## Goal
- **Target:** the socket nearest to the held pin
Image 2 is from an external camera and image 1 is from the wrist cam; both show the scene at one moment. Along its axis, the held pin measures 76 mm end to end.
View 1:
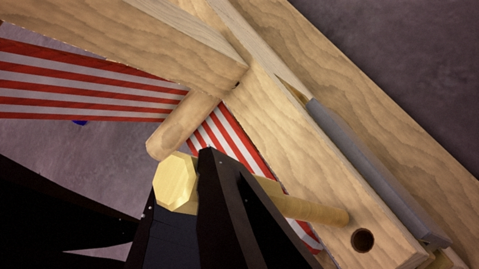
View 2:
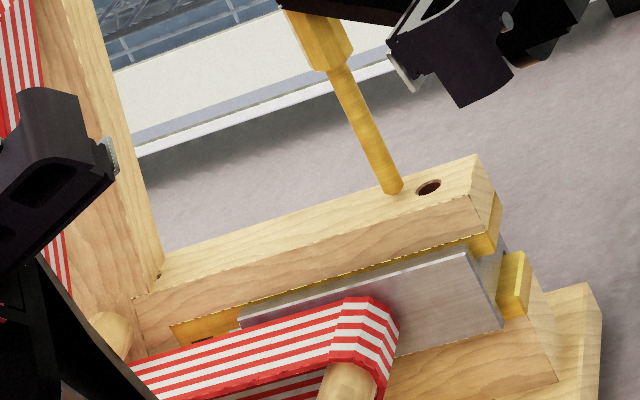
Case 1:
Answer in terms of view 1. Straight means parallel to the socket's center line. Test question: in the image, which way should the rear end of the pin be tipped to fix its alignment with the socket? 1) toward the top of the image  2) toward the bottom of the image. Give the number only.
1
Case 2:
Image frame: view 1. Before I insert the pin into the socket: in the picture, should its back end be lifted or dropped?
Lifted
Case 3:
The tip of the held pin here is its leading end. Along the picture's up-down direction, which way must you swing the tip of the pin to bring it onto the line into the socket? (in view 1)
Downward
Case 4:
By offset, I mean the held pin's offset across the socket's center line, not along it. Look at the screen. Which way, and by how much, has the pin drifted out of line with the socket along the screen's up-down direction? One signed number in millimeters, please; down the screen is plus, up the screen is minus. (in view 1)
-4.3 mm
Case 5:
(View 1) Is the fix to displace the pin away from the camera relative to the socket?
No
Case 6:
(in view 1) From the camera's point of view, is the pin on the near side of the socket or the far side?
The far side.
